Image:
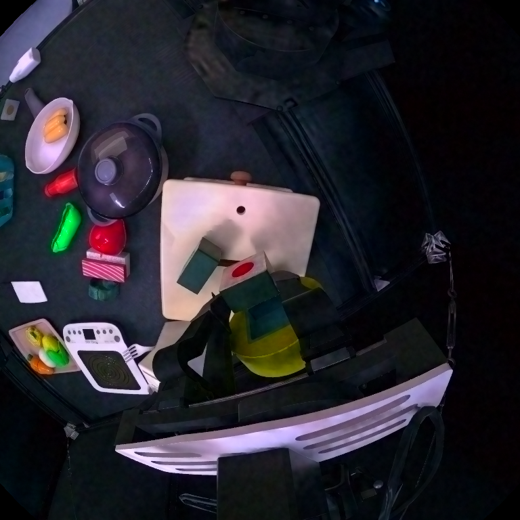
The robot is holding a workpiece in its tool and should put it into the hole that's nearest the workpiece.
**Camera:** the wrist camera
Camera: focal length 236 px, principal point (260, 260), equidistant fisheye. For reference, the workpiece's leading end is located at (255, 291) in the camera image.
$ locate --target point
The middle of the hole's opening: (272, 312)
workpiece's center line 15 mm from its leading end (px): (246, 276)
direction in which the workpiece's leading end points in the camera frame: [0.44, 0.82, 0.38]
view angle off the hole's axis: 56°
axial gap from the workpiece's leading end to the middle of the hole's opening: 14 mm
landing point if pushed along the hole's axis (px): (264, 304)
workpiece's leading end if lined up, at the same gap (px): (263, 298)
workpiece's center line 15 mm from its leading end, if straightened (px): (245, 276)

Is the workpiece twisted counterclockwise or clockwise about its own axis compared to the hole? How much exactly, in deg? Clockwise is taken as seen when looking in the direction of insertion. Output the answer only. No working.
4° clockwise

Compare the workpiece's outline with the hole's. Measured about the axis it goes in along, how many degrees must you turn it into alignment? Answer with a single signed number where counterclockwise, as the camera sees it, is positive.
+4 degrees

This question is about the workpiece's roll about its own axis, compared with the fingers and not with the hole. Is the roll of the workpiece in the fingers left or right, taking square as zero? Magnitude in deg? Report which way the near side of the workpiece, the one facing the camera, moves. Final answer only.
0°

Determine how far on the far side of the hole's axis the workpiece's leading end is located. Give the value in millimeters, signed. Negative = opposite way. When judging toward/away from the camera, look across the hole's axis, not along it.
16

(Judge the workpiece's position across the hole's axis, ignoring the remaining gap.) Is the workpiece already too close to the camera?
No
